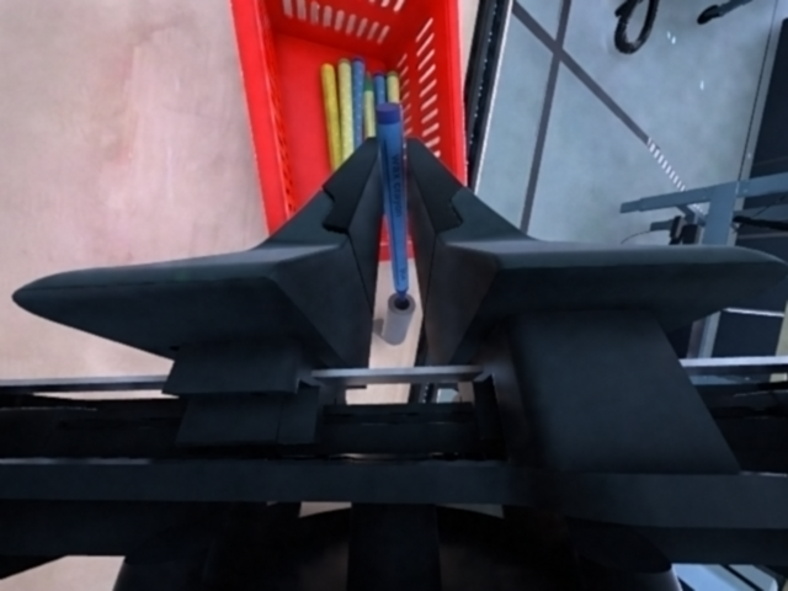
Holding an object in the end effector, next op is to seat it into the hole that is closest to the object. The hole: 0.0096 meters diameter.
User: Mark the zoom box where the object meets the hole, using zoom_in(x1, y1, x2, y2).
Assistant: zoom_in(330, 220, 460, 350)
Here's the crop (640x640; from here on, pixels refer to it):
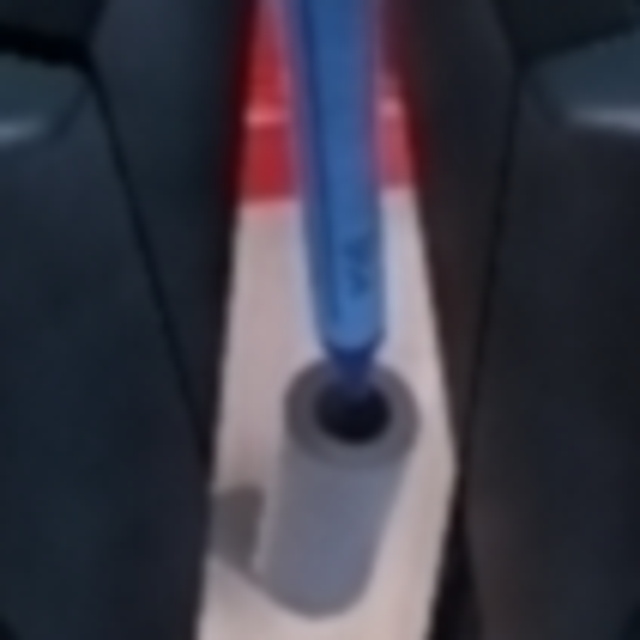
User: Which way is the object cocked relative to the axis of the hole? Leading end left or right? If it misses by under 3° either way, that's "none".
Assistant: right
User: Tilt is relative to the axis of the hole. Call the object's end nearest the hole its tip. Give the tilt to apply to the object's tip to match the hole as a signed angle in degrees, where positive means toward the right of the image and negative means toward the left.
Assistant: -11°
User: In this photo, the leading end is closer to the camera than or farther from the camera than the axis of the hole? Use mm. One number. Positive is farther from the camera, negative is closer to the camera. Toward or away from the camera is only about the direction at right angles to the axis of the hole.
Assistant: +0.4
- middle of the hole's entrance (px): (352, 411)
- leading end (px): (356, 394)
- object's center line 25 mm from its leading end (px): (344, 248)
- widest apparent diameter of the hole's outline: 82 px
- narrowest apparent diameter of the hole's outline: 67 px
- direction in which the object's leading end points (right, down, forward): [0.07, 0.59, 0.80]
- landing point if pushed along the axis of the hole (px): (352, 408)
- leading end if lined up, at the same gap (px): (355, 397)
